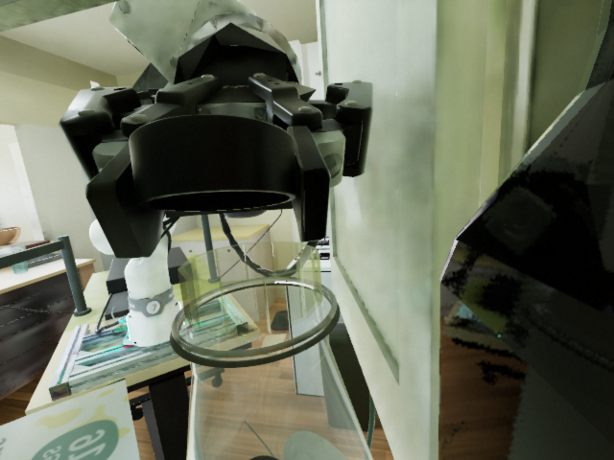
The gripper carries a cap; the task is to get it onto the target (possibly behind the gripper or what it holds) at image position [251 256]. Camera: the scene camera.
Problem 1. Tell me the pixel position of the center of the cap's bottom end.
(222, 204)
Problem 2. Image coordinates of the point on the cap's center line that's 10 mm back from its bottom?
(220, 165)
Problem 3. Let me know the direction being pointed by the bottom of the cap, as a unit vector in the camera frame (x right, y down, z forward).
[0.07, 1.00, -0.01]
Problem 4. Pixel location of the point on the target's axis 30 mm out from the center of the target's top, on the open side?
(235, 127)
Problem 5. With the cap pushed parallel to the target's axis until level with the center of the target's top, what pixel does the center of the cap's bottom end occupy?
(229, 251)
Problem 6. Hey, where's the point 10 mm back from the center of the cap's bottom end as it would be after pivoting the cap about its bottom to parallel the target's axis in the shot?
(217, 164)
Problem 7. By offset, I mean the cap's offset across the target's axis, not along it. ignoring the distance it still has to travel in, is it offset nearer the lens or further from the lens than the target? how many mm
further from the lens, 8.4 mm
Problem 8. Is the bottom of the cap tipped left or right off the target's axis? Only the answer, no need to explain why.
Left
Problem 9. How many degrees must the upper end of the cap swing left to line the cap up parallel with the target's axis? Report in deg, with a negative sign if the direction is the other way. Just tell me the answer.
4
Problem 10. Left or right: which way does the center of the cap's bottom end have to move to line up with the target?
Right
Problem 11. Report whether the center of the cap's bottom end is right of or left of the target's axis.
Left
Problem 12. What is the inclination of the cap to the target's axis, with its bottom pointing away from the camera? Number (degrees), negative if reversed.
-12
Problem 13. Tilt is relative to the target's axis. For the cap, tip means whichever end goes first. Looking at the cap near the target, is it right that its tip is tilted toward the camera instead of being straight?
Yes
